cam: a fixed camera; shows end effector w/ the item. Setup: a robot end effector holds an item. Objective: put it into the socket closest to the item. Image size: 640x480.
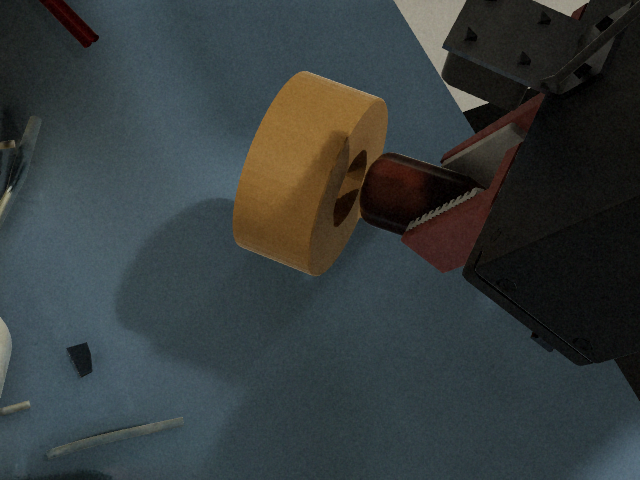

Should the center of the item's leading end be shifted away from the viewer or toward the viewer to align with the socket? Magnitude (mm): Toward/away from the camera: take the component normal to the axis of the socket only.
4.1 mm away

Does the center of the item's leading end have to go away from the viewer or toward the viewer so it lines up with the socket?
Away

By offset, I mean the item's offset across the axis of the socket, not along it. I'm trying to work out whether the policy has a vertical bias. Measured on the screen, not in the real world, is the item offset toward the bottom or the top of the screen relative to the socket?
Top

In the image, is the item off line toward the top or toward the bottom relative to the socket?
Toward the top

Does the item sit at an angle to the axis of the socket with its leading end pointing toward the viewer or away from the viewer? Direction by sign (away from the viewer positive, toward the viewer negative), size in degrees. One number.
+4

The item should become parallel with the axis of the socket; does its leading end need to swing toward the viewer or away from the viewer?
Toward

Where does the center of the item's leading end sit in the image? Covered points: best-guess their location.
(368, 184)

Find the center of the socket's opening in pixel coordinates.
(350, 188)

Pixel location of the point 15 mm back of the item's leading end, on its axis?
(409, 197)

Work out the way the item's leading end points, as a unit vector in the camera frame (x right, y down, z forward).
[-0.90, -0.31, 0.30]

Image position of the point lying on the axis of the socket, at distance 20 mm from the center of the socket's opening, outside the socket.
(403, 208)

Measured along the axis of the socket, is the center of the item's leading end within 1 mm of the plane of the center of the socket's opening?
No

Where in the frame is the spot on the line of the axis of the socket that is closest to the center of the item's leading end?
(367, 195)

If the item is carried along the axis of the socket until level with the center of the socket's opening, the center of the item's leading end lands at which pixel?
(351, 177)
